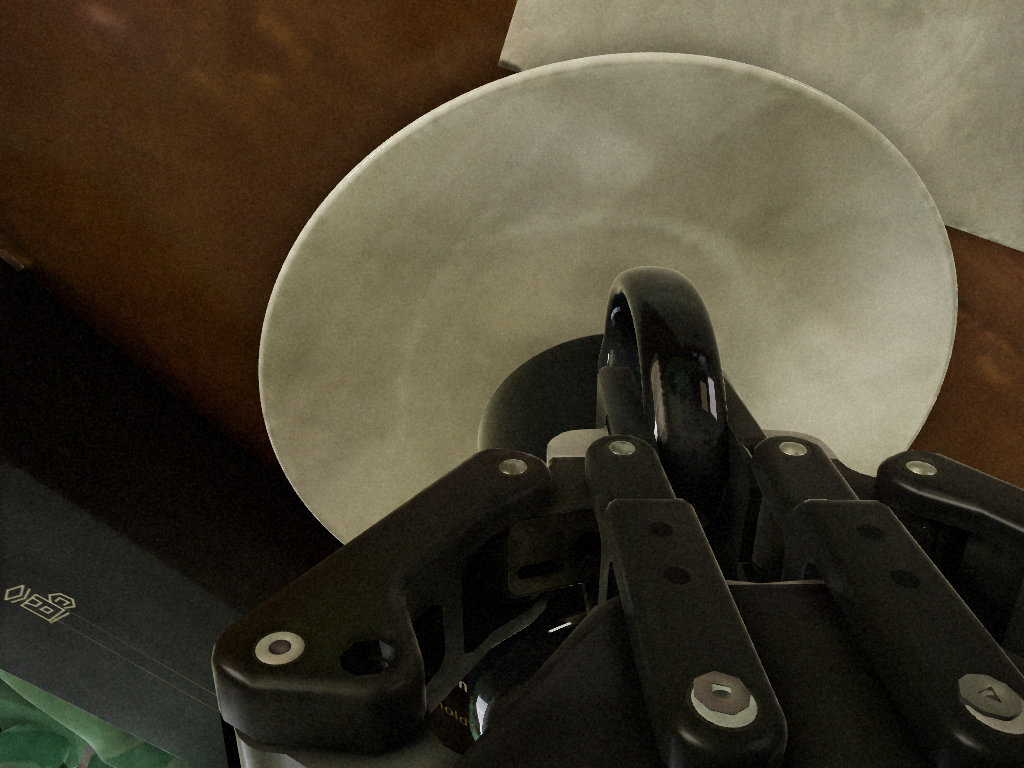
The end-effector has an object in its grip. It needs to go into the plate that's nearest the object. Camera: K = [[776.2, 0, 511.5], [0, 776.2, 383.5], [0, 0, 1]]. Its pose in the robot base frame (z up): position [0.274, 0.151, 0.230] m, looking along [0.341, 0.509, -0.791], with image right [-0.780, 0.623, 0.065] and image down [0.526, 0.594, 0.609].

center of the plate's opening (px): [605, 410]
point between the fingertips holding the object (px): [654, 407]
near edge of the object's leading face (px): [583, 333]
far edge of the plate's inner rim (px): [653, 603]
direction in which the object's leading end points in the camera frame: [0.00, -0.61, 0.79]
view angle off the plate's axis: 41°
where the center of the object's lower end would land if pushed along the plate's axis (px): [603, 412]
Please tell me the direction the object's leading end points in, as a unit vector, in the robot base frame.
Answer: [-0.05, 0.04, -1.00]
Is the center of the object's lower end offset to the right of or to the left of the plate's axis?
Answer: left
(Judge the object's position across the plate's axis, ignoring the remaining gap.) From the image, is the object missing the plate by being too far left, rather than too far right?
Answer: Yes
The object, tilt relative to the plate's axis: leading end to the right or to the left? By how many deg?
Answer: right, 4°
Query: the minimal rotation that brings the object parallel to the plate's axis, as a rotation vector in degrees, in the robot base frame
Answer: [-2, -3, 0]
